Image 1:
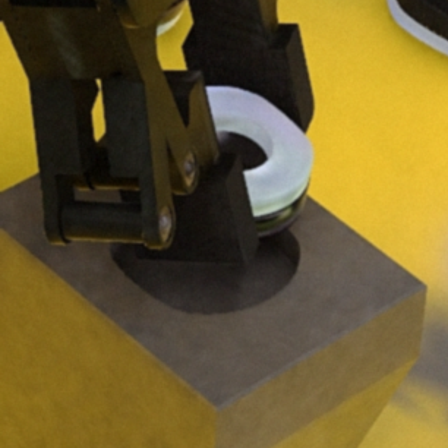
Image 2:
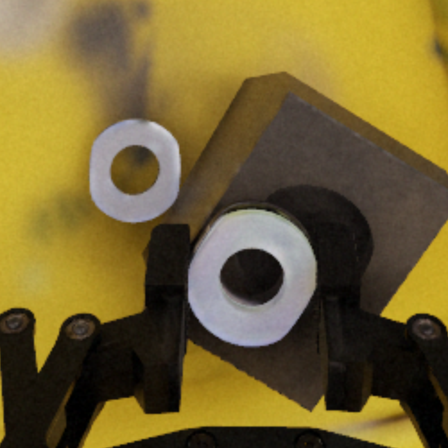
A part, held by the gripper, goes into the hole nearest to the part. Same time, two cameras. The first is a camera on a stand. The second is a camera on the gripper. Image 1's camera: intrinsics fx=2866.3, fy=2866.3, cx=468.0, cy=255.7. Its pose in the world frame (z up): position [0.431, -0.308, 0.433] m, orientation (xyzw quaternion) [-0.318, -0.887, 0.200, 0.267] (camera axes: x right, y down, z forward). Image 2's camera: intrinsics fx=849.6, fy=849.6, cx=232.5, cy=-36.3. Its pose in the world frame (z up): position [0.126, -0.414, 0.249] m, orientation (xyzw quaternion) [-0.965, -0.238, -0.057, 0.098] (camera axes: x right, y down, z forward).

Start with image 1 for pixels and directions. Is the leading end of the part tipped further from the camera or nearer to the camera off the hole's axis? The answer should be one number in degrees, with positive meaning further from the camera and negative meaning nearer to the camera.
2

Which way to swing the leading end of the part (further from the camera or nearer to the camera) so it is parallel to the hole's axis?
Nearer

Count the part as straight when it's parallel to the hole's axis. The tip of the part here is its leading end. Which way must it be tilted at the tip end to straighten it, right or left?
right

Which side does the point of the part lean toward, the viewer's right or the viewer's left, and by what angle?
The viewer's left, 7°

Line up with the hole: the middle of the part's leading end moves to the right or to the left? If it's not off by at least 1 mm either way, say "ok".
Left

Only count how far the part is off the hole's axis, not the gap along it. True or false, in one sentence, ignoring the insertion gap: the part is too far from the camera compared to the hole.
True, it is too far from the camera.

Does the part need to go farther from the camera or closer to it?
Closer to the camera, by 11.4 mm.
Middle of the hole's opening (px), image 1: [205, 248]
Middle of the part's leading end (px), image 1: [221, 186]
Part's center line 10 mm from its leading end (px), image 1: [231, 141]
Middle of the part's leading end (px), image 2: [251, 262]
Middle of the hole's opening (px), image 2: [303, 251]
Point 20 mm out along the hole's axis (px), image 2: [311, 300]
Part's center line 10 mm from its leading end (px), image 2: [252, 281]
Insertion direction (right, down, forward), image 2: [0.01, -0.15, 0.99]
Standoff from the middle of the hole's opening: 3.5 mm
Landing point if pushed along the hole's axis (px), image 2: [251, 254]
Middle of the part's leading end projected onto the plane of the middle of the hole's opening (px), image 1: [220, 202]
